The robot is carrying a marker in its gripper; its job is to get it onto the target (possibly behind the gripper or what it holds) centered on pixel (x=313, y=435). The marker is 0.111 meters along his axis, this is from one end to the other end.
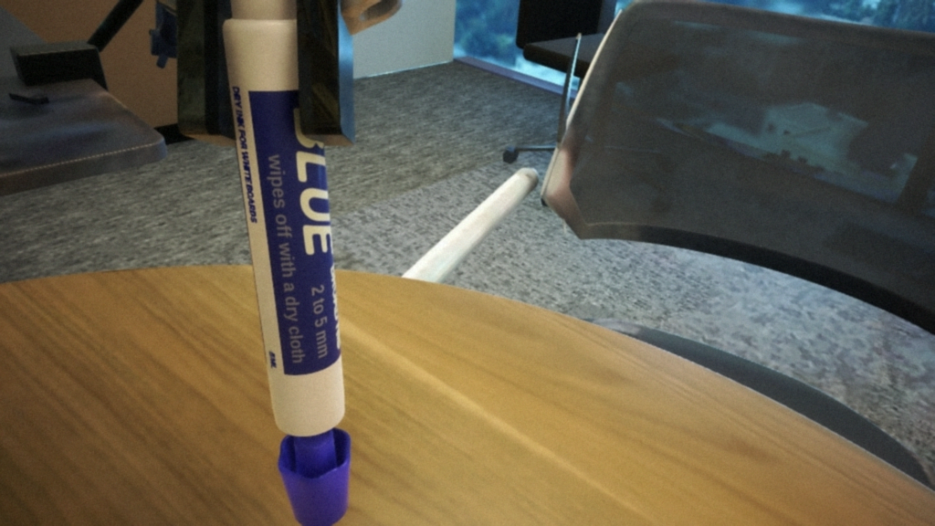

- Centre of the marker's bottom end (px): [310, 414]
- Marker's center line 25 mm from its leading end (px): [300, 327]
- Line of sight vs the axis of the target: 42 degrees
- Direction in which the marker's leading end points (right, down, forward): [-0.01, 0.92, 0.40]
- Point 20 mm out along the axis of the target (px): [307, 377]
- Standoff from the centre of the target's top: 8 mm
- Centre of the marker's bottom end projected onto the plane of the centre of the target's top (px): [312, 436]
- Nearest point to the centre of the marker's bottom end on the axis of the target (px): [311, 413]

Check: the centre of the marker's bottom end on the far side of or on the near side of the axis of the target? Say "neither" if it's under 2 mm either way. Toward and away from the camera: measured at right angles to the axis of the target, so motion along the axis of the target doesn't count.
neither

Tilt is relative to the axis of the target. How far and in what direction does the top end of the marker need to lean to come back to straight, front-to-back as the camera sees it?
9° toward the camera

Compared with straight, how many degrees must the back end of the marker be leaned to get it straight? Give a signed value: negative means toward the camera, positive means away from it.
-9°

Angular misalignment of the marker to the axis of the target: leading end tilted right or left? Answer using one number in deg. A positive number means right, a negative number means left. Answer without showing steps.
0

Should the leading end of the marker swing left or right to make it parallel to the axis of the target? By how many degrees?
0 degrees
